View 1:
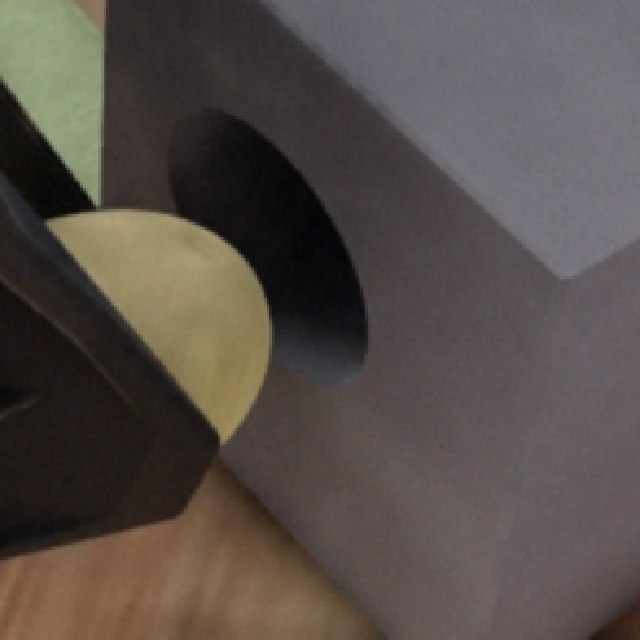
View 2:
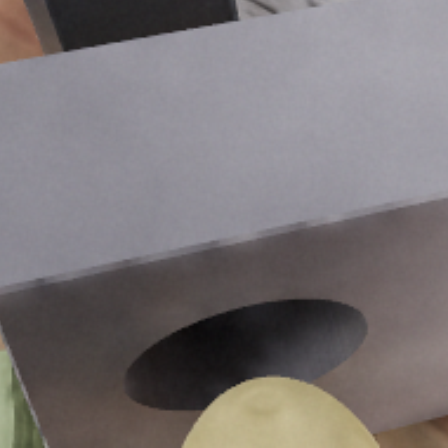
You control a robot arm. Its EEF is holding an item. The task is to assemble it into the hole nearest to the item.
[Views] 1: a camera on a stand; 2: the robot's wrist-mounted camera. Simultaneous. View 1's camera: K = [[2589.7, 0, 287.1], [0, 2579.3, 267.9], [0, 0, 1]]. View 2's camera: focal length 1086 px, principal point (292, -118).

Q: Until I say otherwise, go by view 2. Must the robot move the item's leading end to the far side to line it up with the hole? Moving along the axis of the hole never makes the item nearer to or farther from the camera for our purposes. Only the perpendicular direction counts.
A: no

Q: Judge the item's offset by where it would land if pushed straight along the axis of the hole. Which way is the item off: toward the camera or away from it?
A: Away from the camera, 4.0 mm.

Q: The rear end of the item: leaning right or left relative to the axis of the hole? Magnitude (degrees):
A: 1° right

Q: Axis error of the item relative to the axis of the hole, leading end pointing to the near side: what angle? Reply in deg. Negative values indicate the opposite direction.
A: -3

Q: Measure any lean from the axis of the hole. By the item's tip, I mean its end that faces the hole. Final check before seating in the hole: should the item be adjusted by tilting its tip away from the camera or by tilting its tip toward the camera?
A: It should be adjusted by tilting its tip 3° toward the camera.

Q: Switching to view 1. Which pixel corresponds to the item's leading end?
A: (245, 282)

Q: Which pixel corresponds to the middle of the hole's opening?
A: (264, 247)

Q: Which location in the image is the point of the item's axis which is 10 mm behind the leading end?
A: (174, 318)

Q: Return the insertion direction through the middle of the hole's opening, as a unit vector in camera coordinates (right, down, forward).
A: [0.78, -0.43, 0.45]

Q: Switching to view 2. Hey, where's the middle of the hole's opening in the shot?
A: (248, 358)

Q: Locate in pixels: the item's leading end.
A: (253, 386)

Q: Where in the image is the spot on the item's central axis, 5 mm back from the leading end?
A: (261, 420)

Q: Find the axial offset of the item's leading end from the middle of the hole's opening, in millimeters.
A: 2.5

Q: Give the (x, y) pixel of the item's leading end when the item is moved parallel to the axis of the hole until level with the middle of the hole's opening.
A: (250, 369)

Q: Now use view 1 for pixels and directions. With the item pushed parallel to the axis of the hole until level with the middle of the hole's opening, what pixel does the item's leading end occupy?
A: (263, 272)

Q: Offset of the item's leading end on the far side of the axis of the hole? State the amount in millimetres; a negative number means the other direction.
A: 3.2

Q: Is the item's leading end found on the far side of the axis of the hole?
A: yes
